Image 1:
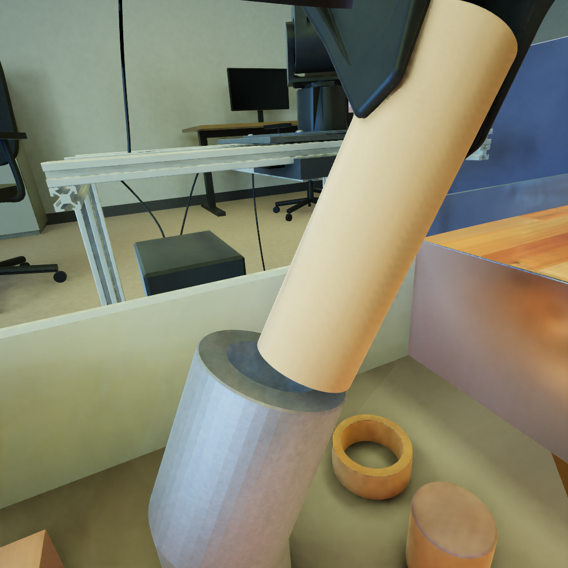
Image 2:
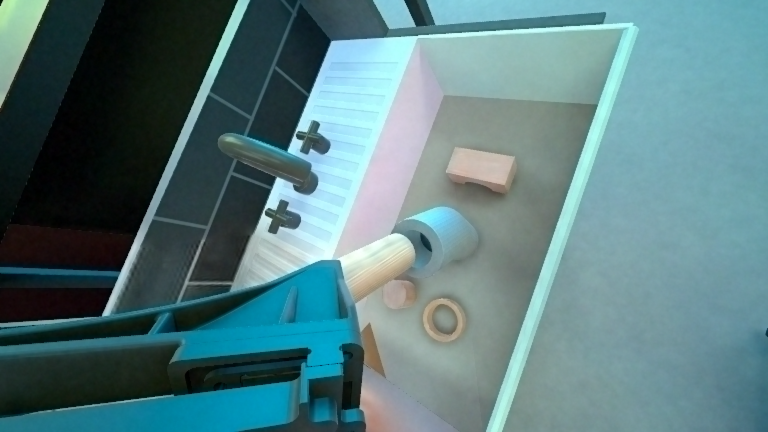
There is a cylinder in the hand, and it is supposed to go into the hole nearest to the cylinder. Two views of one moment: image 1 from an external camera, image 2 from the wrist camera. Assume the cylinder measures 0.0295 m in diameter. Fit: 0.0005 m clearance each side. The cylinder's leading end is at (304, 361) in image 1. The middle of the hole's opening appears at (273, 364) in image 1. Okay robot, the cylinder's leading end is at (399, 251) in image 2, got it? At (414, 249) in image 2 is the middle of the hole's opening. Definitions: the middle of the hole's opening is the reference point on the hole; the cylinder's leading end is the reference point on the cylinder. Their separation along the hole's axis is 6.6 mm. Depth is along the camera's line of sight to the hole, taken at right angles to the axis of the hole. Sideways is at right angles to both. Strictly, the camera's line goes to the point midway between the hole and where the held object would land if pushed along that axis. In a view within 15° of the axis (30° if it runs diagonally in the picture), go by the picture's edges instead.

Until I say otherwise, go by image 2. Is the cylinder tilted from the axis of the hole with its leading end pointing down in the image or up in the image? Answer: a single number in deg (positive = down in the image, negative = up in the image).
0

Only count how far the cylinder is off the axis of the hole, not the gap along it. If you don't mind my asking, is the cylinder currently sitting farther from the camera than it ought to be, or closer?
farther

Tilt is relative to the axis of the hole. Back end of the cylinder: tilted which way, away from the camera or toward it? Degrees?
Away from the camera, 4°
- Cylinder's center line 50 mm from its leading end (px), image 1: (378, 200)
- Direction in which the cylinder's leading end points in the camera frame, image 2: [0.61, -0.22, 0.76]
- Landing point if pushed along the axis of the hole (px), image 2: (403, 249)
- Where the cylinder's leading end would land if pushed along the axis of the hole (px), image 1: (296, 381)

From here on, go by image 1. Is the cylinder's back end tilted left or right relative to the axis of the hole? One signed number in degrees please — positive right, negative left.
4

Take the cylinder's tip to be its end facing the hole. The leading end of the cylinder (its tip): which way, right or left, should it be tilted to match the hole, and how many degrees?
Right, 4°
